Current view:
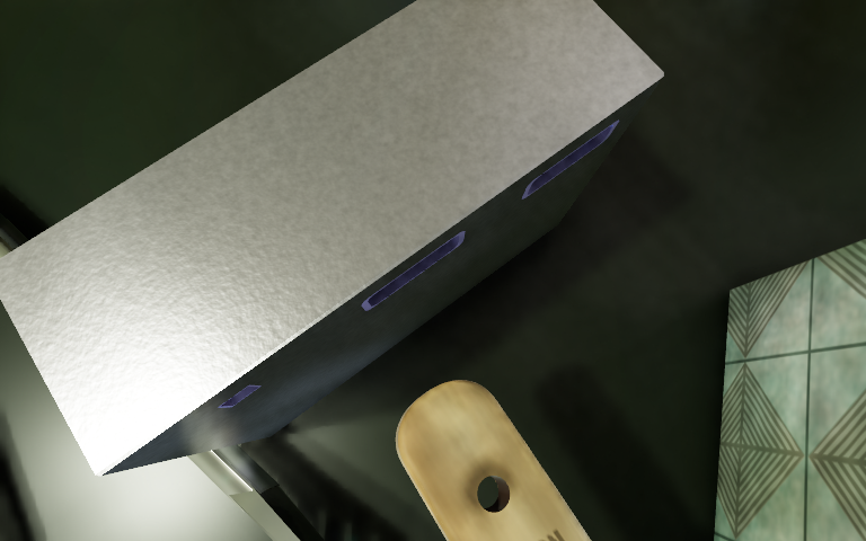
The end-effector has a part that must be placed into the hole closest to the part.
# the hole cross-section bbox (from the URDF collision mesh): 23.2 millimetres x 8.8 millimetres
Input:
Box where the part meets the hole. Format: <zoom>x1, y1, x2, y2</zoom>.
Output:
<zoom>150, 141, 550, 541</zoom>
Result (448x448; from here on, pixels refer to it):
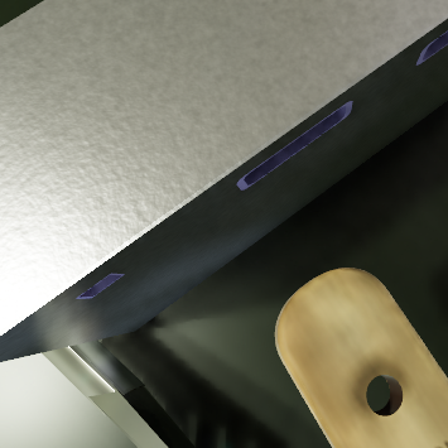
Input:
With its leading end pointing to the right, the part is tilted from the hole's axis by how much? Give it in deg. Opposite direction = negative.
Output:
3
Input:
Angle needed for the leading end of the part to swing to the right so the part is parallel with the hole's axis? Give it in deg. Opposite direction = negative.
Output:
-3
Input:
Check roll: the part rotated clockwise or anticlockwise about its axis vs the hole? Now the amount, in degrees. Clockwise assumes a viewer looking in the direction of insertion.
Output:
clockwise, 11°
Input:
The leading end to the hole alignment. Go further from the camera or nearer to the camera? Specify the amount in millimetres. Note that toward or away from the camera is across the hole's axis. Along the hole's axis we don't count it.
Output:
further, 1 mm
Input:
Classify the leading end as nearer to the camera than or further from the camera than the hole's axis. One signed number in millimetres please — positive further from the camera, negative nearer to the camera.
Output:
-1
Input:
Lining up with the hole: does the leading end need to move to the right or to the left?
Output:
right
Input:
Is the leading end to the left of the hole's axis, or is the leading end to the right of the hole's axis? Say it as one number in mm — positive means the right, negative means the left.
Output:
-13
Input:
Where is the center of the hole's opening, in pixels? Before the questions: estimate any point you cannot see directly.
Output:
[296, 146]
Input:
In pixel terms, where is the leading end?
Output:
[308, 282]
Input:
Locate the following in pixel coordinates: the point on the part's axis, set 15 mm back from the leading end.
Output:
[356, 357]
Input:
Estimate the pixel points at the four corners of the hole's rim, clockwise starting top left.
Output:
[242, 178], [346, 103], [344, 117], [248, 186]
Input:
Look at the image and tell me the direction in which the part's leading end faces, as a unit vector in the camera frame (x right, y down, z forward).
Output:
[-0.55, -0.81, 0.19]
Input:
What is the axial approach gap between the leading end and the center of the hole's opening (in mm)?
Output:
21 mm
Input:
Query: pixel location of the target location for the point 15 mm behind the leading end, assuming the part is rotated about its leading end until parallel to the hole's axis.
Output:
[360, 355]
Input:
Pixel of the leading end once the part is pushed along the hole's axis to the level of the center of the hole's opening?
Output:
[239, 186]
